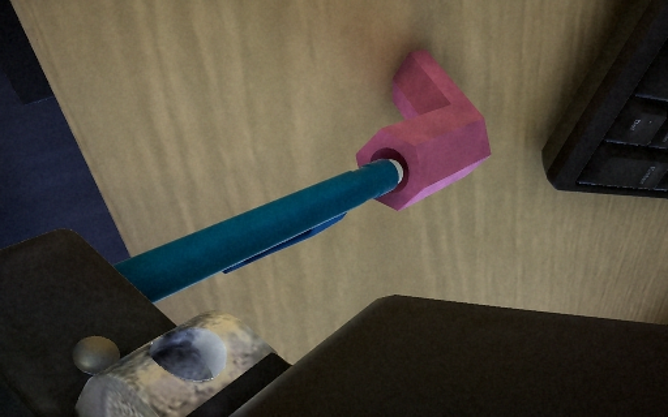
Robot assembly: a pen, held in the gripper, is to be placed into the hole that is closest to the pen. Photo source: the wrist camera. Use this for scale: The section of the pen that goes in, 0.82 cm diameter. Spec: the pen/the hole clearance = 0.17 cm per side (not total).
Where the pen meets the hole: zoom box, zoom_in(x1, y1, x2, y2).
zoom_in(310, 90, 450, 230)
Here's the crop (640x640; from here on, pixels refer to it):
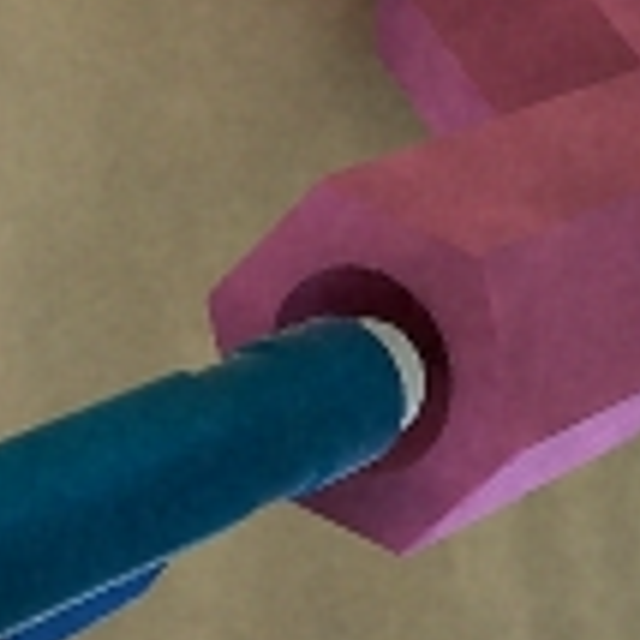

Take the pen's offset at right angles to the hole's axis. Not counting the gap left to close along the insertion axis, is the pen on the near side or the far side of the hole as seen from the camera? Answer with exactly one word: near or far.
near

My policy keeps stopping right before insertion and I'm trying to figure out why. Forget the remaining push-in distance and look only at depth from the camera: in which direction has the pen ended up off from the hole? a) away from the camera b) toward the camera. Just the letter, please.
b
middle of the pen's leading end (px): x=379, y=374
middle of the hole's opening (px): x=358, y=371
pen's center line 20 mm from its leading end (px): x=159, y=469
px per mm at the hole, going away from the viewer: 15.1
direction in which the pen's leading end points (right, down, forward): [0.59, -0.27, 0.76]
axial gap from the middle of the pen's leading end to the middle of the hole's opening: 2 mm
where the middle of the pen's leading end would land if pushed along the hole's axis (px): x=399, y=365
